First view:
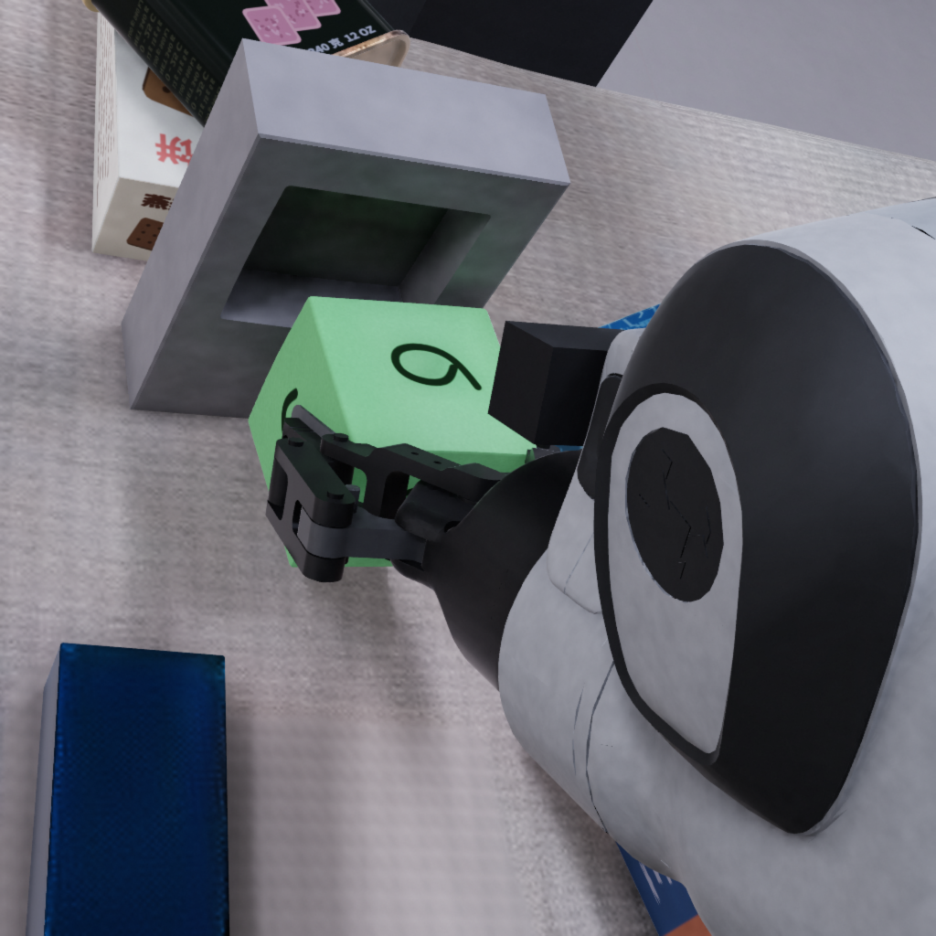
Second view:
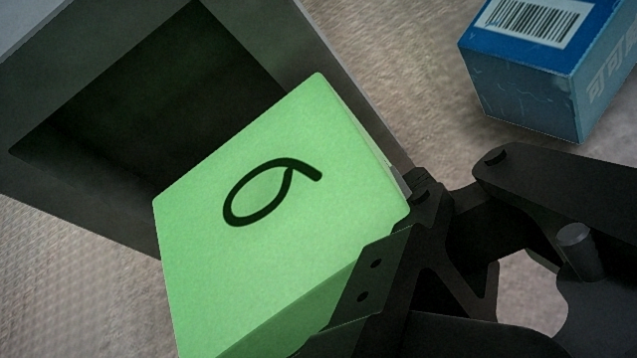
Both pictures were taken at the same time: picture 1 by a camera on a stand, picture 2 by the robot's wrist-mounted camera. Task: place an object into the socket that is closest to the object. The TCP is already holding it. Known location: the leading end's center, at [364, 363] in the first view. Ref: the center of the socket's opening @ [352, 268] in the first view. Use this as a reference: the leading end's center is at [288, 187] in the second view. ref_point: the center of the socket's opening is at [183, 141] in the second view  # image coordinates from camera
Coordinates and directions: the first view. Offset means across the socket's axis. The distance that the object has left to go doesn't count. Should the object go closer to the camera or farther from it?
Closer
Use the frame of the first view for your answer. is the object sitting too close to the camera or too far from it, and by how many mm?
too far from the camera, 39.4 mm
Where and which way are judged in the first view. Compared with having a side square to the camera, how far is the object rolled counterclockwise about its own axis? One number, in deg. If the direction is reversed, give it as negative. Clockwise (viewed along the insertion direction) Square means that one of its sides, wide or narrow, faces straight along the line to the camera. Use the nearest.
-32.0
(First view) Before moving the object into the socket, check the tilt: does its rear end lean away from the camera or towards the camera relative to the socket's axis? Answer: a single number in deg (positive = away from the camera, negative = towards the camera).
-4.2
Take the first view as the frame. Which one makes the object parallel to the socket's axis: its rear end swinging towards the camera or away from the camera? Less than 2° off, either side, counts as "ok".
Away
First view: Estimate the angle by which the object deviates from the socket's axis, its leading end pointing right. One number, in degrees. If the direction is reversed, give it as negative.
-5.3
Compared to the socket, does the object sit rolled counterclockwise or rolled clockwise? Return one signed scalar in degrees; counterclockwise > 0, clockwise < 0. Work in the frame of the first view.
-0.5
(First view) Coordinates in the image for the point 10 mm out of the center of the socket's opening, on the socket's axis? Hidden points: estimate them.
[356, 291]
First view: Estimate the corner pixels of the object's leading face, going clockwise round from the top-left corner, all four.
[305, 291], [486, 306], [415, 426], [244, 419]
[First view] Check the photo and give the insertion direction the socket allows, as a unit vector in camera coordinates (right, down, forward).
[-0.19, -0.85, 0.49]
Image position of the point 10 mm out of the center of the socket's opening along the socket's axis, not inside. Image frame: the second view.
[188, 161]
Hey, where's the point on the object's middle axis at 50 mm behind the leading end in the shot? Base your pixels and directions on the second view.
[335, 294]
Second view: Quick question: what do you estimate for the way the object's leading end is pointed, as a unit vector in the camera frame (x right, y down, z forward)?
[-0.33, -0.64, 0.70]
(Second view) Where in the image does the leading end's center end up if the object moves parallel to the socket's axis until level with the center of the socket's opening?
[277, 161]
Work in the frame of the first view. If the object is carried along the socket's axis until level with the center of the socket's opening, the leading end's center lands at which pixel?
[358, 333]
